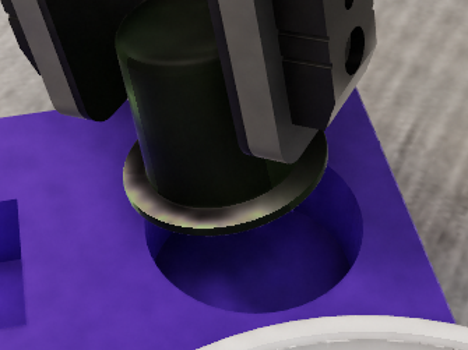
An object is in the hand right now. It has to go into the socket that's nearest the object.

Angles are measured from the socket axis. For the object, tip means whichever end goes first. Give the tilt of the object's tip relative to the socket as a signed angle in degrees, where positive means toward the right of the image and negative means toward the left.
+10.1°
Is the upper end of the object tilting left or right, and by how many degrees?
Left, 10.1 degrees
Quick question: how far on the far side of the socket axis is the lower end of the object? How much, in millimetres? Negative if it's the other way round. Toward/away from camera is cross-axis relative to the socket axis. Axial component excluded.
6
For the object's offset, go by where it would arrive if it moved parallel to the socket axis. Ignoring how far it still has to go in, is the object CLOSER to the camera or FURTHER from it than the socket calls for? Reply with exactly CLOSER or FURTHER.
FURTHER
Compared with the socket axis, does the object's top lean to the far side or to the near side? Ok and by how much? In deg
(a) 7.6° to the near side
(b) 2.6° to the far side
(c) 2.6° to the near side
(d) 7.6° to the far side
d
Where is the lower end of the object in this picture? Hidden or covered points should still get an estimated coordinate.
(225, 164)
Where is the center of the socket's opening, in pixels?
(253, 221)
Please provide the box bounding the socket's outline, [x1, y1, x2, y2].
[144, 141, 362, 313]
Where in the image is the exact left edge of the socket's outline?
(144, 219)
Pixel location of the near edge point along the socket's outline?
(253, 313)
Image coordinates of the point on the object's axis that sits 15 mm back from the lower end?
(208, 91)
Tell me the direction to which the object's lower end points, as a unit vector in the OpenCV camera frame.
[0.18, 0.73, 0.66]
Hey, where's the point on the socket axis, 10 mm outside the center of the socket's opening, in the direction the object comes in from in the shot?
(254, 182)
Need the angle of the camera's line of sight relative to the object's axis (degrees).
50.5
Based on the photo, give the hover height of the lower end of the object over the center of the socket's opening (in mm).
8
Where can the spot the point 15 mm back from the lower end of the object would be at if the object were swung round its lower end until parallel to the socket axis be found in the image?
(225, 99)
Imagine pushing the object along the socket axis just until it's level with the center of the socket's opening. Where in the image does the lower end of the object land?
(225, 195)
